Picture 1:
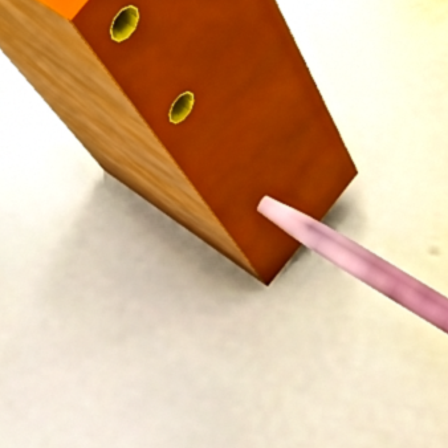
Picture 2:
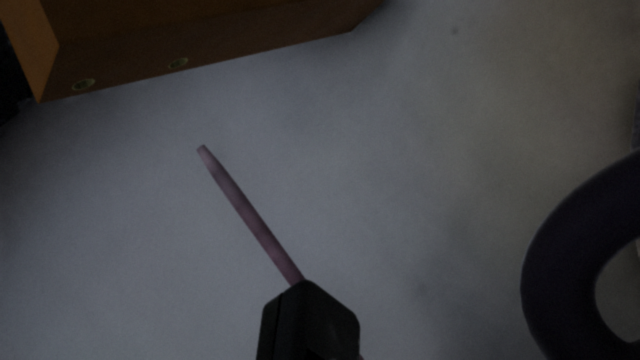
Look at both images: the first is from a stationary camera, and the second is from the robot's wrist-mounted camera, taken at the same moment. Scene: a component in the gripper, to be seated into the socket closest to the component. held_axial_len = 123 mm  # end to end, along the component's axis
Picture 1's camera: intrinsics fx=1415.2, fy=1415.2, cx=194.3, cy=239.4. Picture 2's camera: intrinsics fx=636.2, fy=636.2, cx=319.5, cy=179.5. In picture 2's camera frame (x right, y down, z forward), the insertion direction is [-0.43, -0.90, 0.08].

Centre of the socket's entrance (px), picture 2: (178, 63)
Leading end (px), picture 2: (200, 147)
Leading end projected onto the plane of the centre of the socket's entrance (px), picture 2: (166, 73)
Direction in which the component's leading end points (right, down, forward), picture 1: [-0.81, -0.51, 0.29]
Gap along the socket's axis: 21.9 mm
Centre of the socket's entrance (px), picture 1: (181, 107)

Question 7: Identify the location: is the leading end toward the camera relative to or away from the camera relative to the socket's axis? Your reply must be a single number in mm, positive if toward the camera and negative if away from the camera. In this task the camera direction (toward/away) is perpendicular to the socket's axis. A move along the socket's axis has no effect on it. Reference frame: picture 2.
-4.3

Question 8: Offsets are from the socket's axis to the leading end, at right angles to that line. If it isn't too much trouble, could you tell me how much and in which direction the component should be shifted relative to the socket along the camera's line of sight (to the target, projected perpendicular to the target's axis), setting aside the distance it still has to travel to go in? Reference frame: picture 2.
4.3 mm toward the camera
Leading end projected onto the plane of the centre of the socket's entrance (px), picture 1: (155, 131)
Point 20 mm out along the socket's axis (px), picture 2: (209, 131)
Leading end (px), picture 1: (262, 203)
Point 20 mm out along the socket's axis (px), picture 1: (278, 171)

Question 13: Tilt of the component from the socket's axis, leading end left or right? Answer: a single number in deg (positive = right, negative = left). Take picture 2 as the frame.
-11

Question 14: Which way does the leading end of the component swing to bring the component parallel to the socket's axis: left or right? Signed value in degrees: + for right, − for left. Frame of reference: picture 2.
11
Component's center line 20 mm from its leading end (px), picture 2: (244, 208)

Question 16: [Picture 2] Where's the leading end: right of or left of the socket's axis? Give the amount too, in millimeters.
3.9 mm left

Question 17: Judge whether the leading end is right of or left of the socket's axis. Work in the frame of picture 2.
Left

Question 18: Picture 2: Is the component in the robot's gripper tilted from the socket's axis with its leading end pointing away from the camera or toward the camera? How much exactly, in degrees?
1° toward
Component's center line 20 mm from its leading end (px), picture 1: (378, 273)
